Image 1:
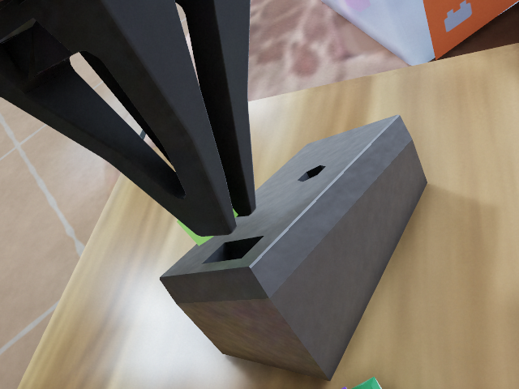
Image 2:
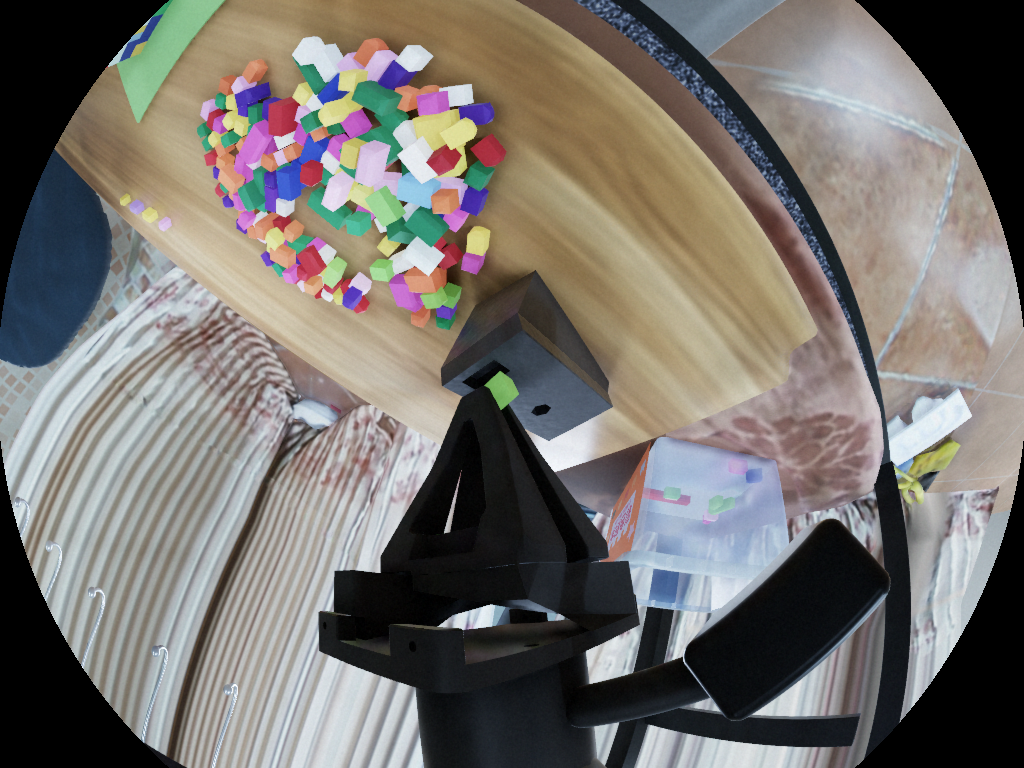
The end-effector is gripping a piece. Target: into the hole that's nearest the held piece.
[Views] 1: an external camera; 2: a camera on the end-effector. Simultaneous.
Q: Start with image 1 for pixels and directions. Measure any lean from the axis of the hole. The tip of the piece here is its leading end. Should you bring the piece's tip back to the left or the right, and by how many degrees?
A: The left, 10°

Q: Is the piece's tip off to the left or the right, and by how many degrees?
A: The right, 10°

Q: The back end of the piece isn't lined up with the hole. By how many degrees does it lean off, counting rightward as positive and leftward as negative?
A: -10°

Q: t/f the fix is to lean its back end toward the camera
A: true

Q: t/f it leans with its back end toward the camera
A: false

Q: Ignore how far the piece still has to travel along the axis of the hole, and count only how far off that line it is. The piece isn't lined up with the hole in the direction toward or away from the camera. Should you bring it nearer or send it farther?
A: Nearer

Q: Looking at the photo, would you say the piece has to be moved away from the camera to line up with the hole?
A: No

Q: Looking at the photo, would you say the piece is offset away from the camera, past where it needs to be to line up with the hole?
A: Yes
